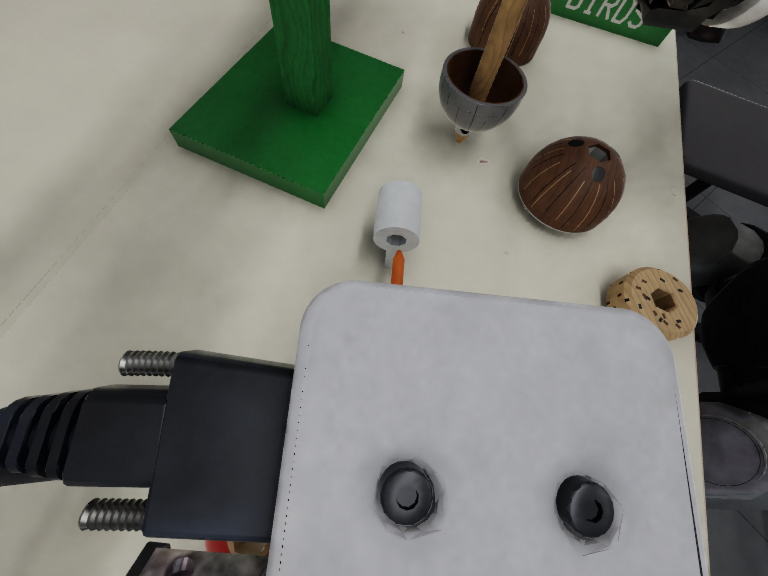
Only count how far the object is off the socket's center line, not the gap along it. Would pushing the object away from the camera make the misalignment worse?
No
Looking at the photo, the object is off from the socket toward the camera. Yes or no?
Yes
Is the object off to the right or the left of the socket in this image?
The right
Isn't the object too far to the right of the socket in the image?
Yes
